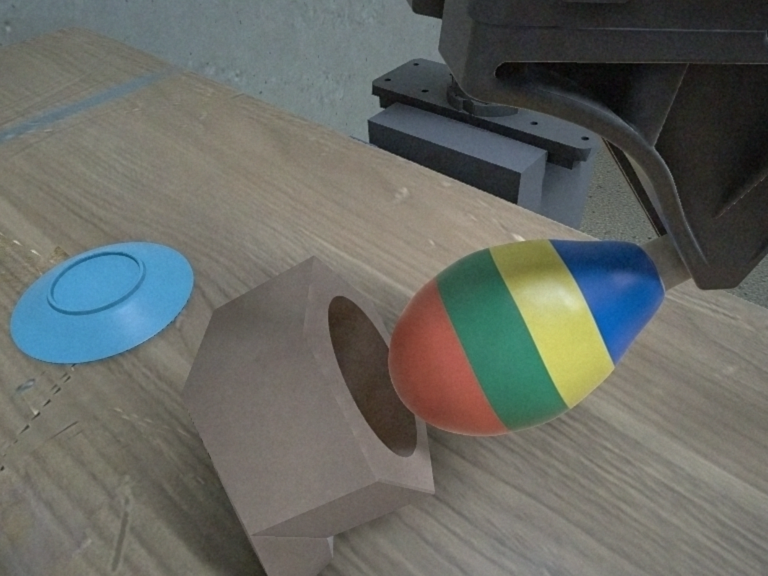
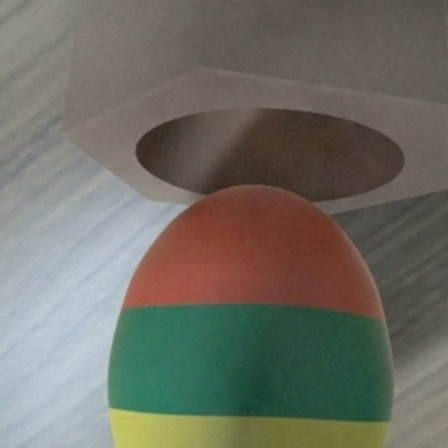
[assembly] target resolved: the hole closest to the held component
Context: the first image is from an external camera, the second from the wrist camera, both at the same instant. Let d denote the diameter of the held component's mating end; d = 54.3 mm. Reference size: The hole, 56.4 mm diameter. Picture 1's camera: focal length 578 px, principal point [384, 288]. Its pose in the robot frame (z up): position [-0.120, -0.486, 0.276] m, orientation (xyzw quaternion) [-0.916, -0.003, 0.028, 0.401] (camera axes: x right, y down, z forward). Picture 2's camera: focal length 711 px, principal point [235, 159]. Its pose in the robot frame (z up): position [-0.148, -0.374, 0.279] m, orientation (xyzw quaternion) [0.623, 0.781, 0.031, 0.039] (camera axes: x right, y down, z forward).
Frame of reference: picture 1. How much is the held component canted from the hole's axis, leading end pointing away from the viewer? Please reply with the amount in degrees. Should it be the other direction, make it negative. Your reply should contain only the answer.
-1.0
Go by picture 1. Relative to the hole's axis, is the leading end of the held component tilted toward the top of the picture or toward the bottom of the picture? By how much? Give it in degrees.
Down, 0.3°
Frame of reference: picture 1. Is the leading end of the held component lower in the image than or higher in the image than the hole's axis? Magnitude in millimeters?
Lower, 7.2 mm
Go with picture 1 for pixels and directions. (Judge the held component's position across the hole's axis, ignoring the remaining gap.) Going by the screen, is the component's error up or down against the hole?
The error is down on the screen.
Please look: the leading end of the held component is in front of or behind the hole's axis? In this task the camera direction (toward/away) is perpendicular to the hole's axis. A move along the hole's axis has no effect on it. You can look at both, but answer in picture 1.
Behind
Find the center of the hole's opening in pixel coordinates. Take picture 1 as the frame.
[375, 373]
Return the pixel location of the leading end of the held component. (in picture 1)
[396, 387]
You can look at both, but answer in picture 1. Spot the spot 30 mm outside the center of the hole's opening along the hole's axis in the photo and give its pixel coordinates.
[457, 334]
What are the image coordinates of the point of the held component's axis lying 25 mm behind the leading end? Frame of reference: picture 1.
[464, 355]
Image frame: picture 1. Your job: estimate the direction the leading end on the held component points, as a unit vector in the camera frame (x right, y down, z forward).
[-0.87, 0.45, 0.22]
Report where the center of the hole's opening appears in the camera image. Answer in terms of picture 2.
[268, 164]
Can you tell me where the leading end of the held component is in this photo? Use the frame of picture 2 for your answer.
[256, 189]
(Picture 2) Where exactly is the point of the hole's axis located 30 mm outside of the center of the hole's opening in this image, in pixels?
[262, 306]
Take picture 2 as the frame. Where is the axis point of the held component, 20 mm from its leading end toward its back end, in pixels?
[253, 279]
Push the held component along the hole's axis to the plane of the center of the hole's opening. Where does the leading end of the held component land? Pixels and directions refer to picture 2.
[256, 176]
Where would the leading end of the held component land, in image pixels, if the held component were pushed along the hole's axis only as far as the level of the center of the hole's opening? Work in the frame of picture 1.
[388, 391]
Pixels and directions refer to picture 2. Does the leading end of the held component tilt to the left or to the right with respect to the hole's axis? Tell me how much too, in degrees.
Left, 0.9°
